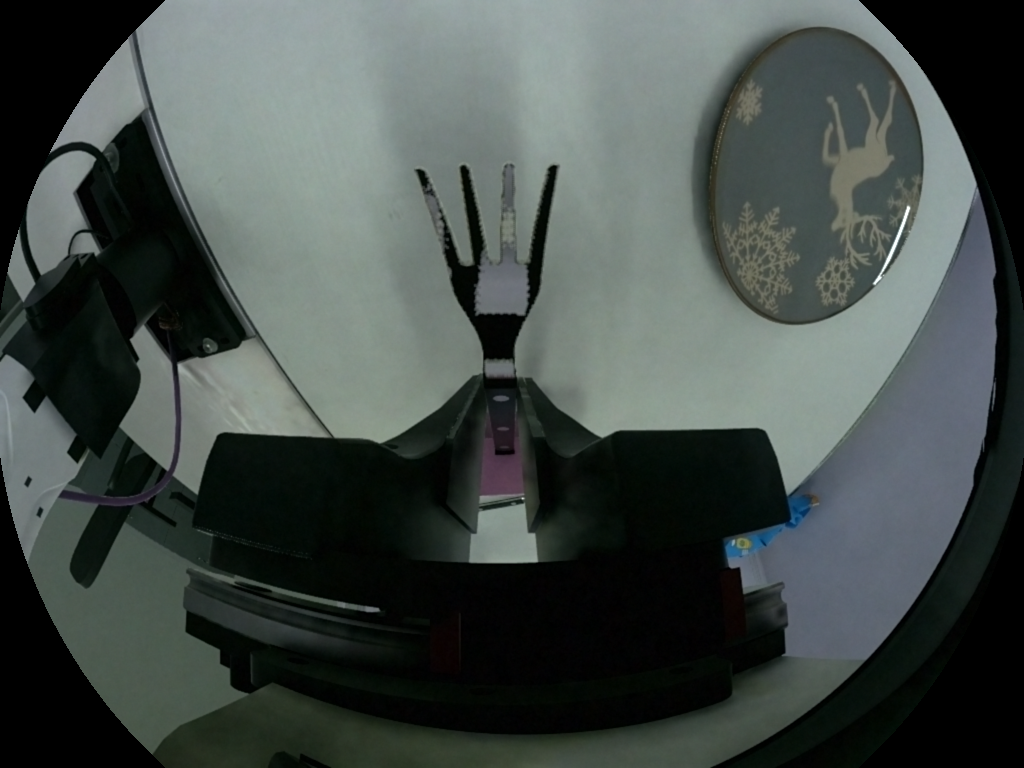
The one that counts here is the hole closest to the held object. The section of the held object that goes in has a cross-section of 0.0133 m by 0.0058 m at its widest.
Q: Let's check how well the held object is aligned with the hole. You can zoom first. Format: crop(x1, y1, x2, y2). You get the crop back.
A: crop(460, 400, 560, 500)
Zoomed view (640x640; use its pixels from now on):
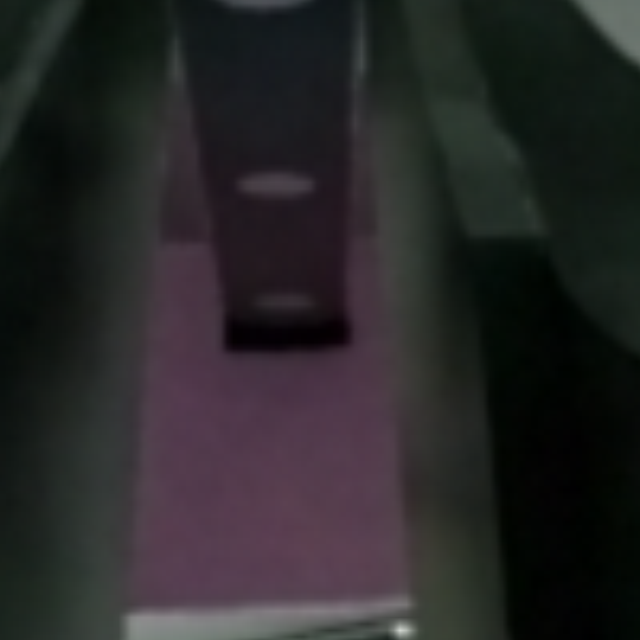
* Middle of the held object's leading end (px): x=285, y=300
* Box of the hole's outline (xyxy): [213, 281, 353, 354]
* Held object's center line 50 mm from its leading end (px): x=278, y=178
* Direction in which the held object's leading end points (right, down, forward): [-0.01, 0.38, 0.92]
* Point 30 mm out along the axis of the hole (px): x=276, y=273
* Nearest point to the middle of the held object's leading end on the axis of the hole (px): x=282, y=316
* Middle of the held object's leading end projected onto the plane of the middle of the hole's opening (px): x=285, y=302
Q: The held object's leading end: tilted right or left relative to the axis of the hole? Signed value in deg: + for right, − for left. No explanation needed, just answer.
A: 0
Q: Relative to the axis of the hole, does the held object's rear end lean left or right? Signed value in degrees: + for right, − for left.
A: 0
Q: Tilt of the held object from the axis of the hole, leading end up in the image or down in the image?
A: Down
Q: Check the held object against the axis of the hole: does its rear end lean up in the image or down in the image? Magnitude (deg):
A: Up, 4°
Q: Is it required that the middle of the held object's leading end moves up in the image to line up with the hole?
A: No
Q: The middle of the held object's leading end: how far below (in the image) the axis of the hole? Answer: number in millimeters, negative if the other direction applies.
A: -1.7
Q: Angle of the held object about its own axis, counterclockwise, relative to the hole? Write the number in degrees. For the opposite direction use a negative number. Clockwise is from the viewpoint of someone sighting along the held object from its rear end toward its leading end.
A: -2
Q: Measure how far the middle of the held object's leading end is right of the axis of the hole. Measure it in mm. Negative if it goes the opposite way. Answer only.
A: 0.3
